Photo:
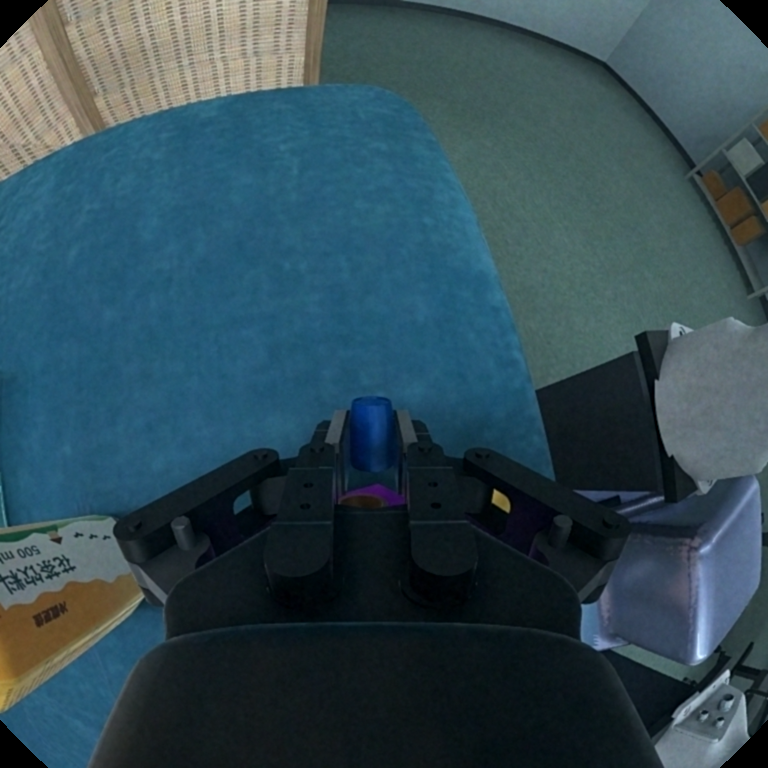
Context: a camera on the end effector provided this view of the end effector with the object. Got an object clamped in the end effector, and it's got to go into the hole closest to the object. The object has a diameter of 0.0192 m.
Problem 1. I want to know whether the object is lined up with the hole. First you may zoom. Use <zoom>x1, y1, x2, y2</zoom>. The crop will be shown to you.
<zoom>250, 380, 440, 570</zoom>
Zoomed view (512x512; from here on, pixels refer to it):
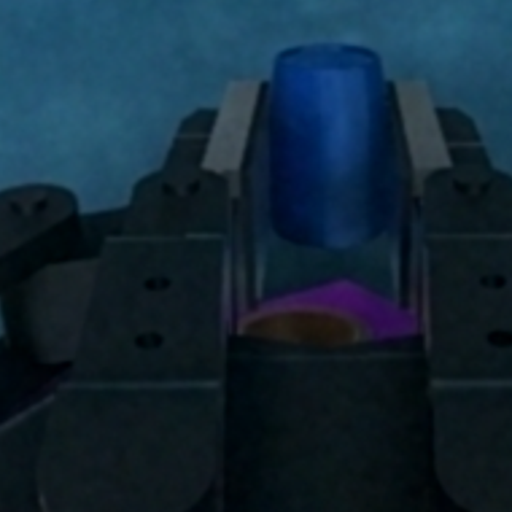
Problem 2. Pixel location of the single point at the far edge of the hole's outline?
[297, 311]
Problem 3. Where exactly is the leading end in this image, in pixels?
[329, 224]
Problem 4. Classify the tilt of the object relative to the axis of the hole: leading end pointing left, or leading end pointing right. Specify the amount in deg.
1° left
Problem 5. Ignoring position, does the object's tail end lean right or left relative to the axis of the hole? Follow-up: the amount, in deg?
1° right
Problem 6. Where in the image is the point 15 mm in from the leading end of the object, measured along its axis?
[328, 139]
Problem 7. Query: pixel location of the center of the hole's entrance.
[297, 335]
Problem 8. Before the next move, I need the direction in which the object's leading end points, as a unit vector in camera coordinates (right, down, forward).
[0.00, 0.98, 0.20]
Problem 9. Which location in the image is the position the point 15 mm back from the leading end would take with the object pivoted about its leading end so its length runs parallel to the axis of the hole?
[326, 137]
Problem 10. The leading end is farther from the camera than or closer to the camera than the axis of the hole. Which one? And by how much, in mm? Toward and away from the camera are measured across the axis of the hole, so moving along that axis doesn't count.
3 mm farther
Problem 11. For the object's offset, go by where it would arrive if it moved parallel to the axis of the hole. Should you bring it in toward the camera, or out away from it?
In toward the camera
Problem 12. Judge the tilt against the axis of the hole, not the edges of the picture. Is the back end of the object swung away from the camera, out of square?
No
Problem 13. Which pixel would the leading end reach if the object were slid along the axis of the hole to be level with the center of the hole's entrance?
[332, 327]
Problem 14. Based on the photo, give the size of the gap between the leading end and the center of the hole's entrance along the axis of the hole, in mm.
19
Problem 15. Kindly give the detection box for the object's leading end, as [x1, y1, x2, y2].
[271, 202, 387, 249]
